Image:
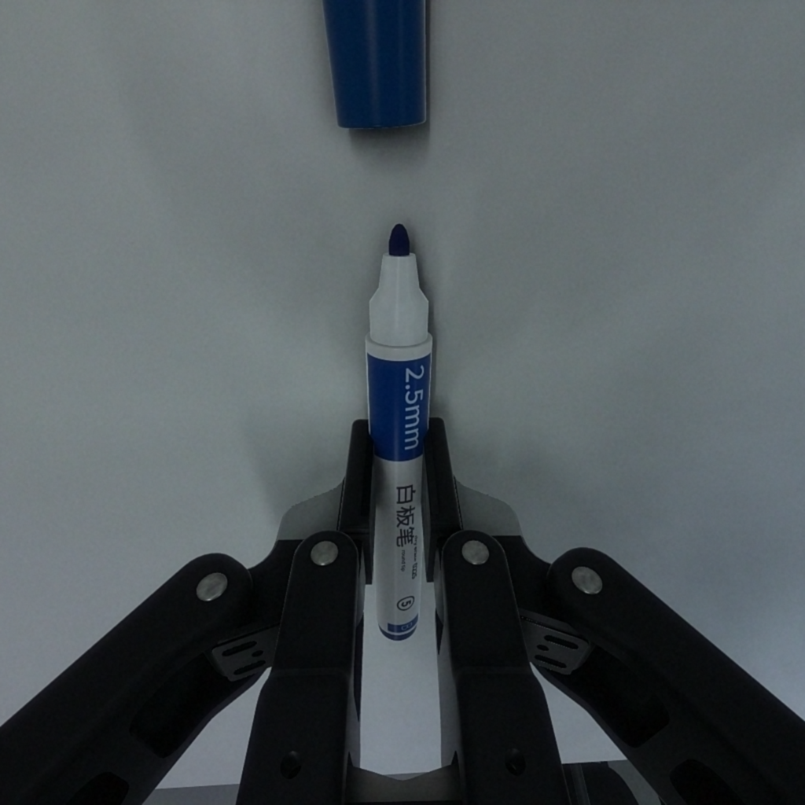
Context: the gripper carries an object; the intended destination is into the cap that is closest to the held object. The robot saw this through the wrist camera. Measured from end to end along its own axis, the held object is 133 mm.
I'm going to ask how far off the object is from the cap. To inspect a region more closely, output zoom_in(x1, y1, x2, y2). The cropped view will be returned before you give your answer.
zoom_in(210, 80, 570, 440)
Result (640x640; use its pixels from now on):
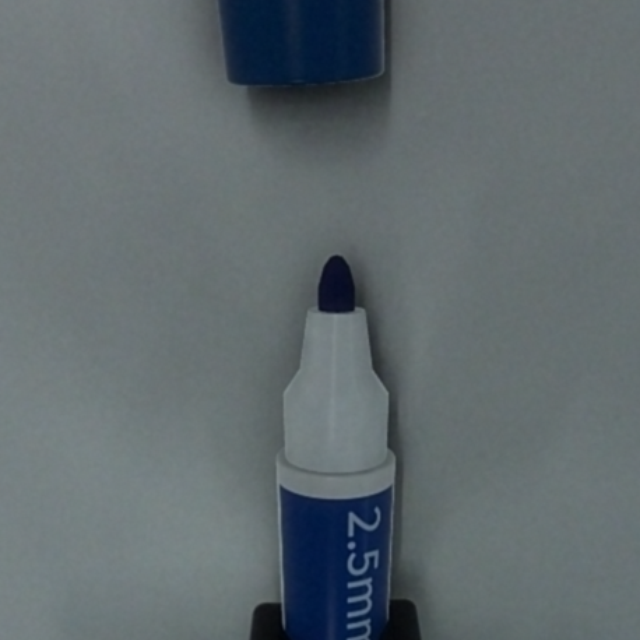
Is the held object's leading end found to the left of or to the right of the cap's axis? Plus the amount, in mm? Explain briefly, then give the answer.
Leading end at [336, 254], cap at [305, 78]
Gap along the axis ≈ 16.6 mm
Pushed straight in, it lands at [328, 79]
Its miss has a component of 23.1 px to the right
Scale that way ≈ 9.84 px/mm
Offset = 23.1 / 9.84 = 2.3 mm
Answer: 2.3 mm right
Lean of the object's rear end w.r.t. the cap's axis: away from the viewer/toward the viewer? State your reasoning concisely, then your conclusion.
Leading end at [336, 254]
30 mm back along its center line: [335, 497]
If it were straight, that would be at [347, 479]
The difference has a component of 20.2 px toward the viewer
At about 3.87 px/mm, that's 20.2 / 3.87 = 5.2 mm
Its rear end leans asin(5.2 / 30) = 10° that way, so its leading end points away from the viewer
Answer: Toward
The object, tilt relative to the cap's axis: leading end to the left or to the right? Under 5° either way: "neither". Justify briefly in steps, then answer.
Leading end at [336, 254]
30 mm back along its center line: [335, 497]
If it were straight, that would be at [347, 479]
The difference has a component of 12.5 px to the left
At about 7.24 px/mm, that's 12.5 / 7.24 = 1.7 mm
Its rear end leans asin(1.7 / 30) = 3° that way, so its leading end points to the right
Answer: neither
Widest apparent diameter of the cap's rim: 133 px
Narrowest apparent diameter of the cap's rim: 11 px
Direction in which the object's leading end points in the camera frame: [0.01, -0.88, -0.48]
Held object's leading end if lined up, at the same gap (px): [316, 249]
